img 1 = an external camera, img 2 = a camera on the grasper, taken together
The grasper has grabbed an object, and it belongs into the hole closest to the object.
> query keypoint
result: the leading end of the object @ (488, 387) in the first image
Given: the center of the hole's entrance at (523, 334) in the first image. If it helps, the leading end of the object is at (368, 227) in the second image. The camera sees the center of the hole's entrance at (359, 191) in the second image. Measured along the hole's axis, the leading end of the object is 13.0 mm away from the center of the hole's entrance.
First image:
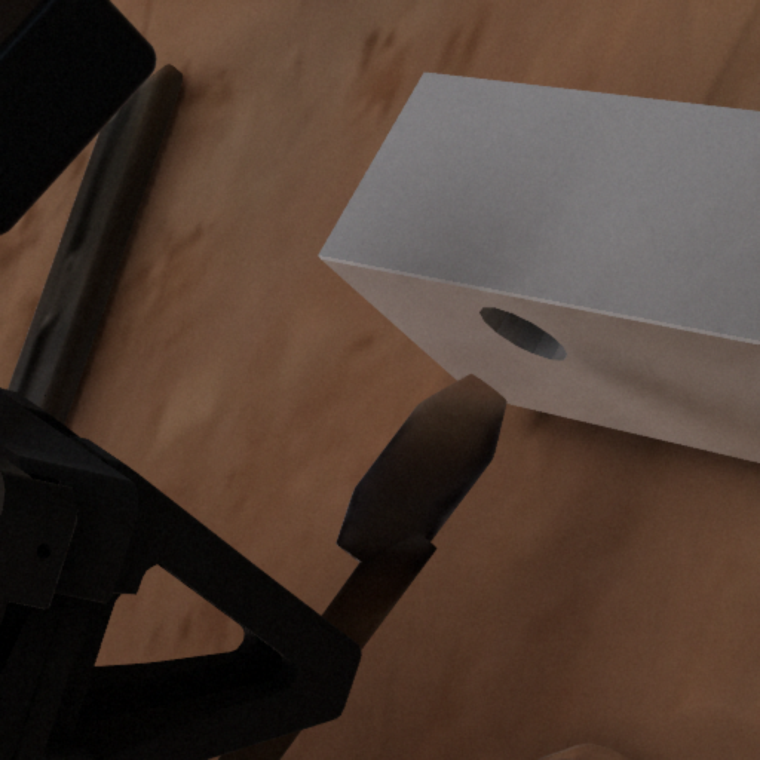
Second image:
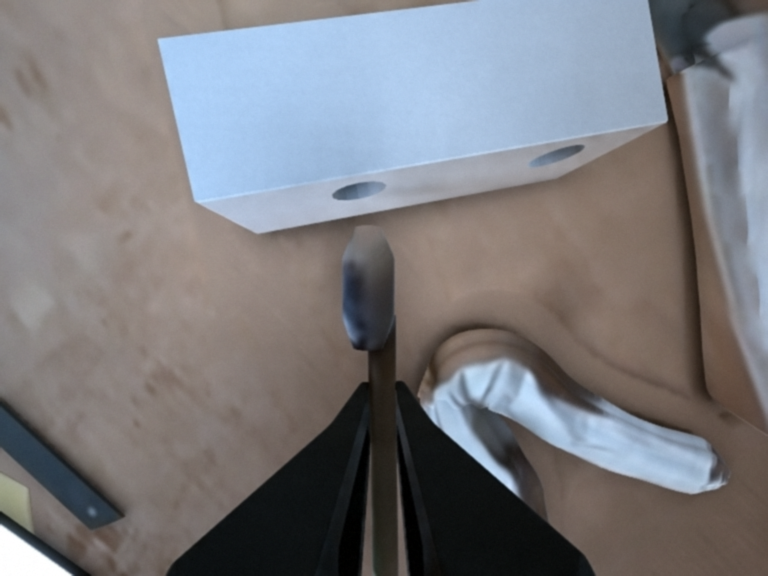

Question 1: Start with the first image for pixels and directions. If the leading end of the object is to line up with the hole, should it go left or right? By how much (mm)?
0.9 mm right

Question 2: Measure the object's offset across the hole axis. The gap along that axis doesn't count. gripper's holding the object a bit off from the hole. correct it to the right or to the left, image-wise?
to the right

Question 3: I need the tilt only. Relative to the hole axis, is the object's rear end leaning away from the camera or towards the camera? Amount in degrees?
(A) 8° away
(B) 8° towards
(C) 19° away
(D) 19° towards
A

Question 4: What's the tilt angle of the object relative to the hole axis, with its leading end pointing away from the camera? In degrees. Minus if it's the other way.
-8

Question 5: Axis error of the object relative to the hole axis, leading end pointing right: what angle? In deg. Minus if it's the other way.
7

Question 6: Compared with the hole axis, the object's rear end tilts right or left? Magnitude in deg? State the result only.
7° left

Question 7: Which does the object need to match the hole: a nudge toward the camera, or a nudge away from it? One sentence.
It needs a nudge away from the camera.

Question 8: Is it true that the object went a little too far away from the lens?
No

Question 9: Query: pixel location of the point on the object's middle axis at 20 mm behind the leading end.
(426, 471)

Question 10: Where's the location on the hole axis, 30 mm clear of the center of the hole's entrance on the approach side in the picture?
(449, 467)

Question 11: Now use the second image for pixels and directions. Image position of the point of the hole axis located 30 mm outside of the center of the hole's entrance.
(376, 276)

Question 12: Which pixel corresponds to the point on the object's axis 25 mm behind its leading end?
(369, 300)

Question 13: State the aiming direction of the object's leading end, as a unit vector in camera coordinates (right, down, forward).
[-0.01, -1.00, -0.02]

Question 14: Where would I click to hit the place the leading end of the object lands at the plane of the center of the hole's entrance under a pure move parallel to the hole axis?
(360, 189)

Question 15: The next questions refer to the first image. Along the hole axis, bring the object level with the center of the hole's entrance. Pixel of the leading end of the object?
(520, 330)

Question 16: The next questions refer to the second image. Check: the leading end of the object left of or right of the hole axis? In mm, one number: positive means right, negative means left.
0.5
